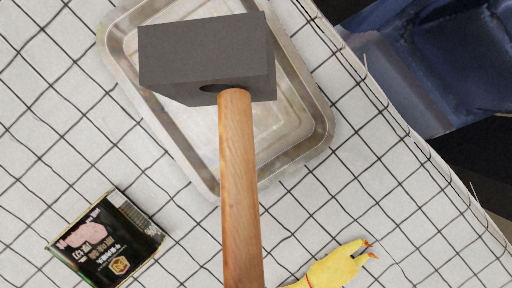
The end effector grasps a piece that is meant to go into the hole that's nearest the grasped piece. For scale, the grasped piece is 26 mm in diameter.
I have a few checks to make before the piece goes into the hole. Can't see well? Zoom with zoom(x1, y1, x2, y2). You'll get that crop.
zoom(150, 60, 330, 240)
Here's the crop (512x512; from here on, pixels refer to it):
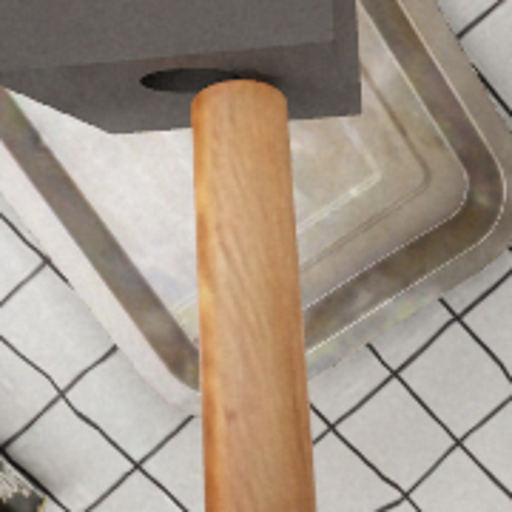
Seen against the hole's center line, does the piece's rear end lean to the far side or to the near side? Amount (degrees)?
18° to the near side
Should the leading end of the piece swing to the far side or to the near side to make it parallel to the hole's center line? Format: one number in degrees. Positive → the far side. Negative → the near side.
-18
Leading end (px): (239, 103)
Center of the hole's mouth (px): (190, 81)
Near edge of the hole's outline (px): (188, 68)
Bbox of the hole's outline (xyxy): [139, 68, 241, 92]
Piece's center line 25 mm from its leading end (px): (243, 186)
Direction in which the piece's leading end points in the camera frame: [-0.07, -0.93, 0.35]
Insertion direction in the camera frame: [-0.05, -1.00, 0.05]
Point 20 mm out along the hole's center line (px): (194, 154)
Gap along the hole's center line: 7 mm
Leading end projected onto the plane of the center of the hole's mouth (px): (238, 79)
